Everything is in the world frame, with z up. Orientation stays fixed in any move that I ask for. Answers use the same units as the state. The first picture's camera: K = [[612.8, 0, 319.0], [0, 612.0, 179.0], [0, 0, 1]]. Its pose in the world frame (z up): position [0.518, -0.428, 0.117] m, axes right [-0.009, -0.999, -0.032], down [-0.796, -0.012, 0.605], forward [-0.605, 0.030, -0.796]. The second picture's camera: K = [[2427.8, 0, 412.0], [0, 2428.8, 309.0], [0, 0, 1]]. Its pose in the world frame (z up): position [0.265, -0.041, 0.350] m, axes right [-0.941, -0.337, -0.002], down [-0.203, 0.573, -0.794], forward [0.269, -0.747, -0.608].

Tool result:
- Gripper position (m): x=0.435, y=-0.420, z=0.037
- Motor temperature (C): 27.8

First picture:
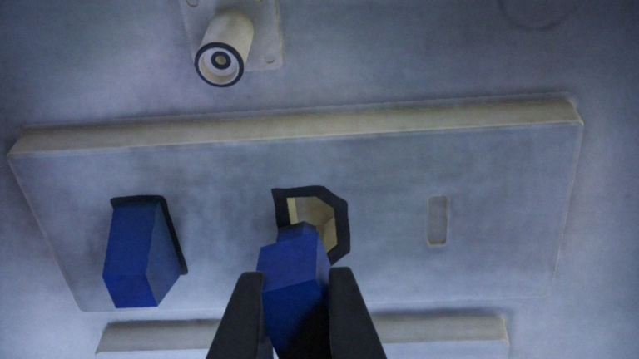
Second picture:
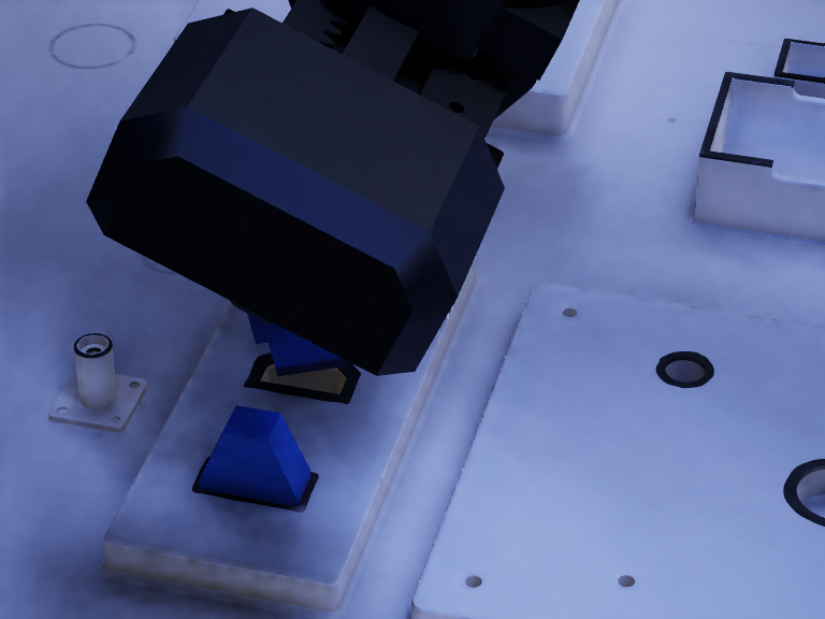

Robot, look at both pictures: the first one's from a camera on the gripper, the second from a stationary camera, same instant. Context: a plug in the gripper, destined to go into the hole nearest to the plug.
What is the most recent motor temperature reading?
27.8 C

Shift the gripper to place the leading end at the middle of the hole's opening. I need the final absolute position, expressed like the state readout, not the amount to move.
x=0.438, y=-0.421, z=0.032
